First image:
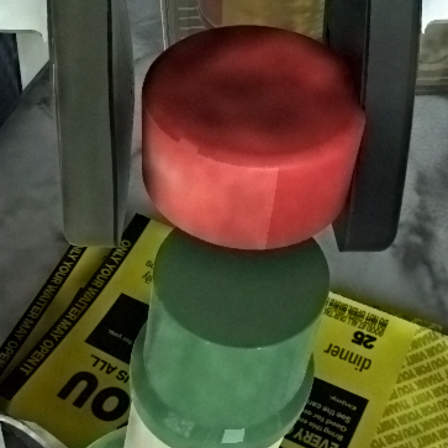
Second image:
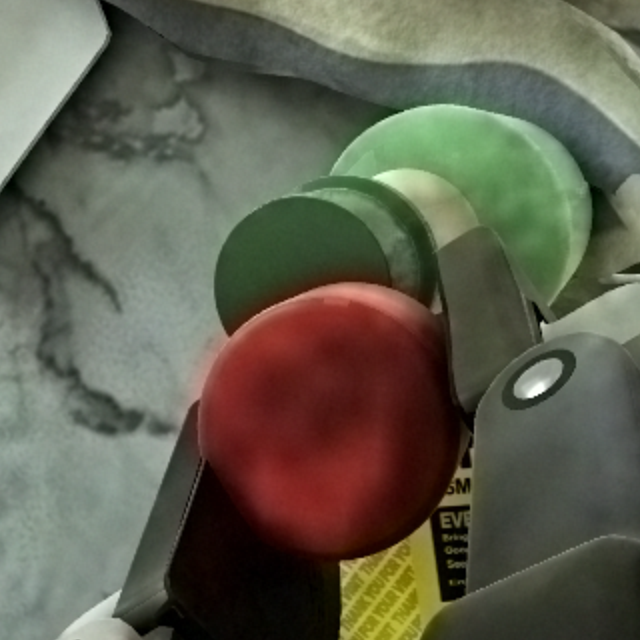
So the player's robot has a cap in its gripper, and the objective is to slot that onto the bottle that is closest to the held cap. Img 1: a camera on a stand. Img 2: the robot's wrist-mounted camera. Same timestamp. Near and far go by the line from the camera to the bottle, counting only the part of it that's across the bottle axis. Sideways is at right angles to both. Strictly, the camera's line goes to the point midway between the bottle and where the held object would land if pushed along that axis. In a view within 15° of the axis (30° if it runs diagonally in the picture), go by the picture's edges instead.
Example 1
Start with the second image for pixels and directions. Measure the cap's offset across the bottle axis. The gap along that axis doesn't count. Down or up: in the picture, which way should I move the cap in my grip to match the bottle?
up
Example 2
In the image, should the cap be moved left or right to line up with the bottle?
Left
